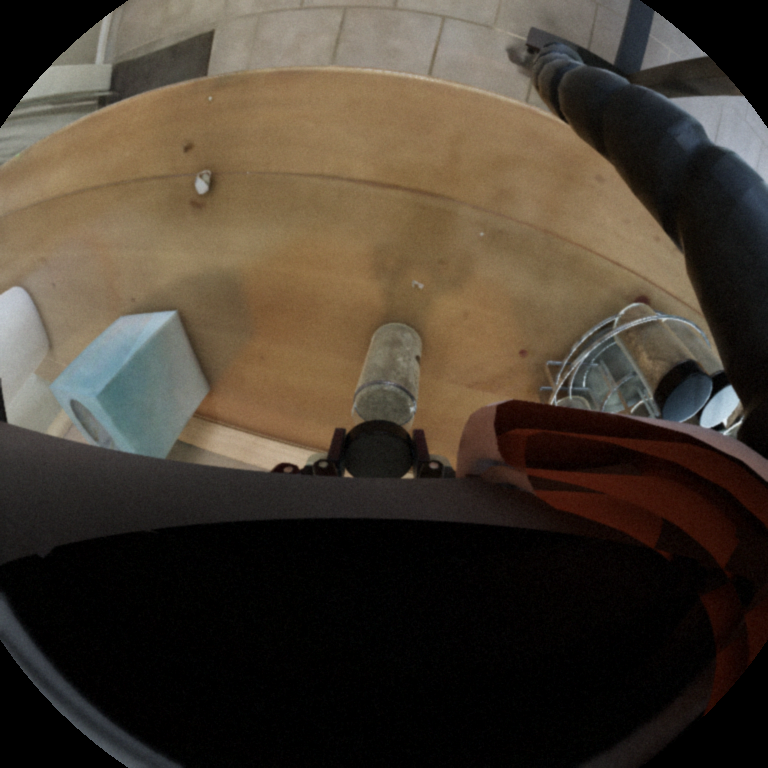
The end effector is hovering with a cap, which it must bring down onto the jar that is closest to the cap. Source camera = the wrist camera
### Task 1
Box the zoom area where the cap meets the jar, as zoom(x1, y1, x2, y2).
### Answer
zoom(310, 360, 440, 490)
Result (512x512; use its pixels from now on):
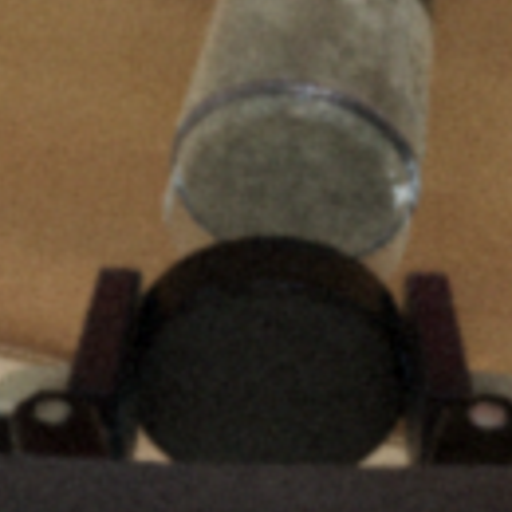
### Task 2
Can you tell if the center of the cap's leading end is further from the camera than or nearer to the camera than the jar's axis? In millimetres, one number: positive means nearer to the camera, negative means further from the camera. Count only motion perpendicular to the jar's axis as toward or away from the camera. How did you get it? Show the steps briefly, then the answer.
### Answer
Leading end at [268, 344], jar at [283, 229]
Gap along the axis ≈ 13.9 mm
Pushed straight on, it lands at [280, 280]
Its miss has a component of 50.5 px further from the camera
Scale that way ≈ 3.94 px/mm
Offset = 50.5 / 3.94 = 12.8 mm
Answer: -12.8
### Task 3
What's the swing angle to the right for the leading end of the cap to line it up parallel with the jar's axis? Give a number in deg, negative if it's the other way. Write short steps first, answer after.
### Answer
Leading end at [268, 344]
10 mm back along its center line: [268, 385]
If it were straight, that would be at [258, 392]
The difference has a component of 8.4 px to the right
At about 6.34 px/mm, that's 8.4 / 6.34 = 1.3 mm
Its rear end leans asin(1.3 / 10) = 7° that way, so its leading end points to the left
Answer: 7
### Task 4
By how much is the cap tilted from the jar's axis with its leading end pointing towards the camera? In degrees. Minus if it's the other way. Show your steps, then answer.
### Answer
If it were straight, the cap would be seen about 53° from end-on
It's seen about 41° from end-on
Its rear end leans 53 - 41 = 12° nearer to the camera, so its leading end points further from the camera
Answer: -12
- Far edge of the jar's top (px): [268, 305]
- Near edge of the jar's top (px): [300, 141]
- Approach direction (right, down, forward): [0.14, -0.65, 0.75]
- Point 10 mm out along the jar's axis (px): [274, 275]
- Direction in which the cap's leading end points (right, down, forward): [-0.02, -0.49, 0.87]
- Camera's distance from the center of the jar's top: 20.5 cm
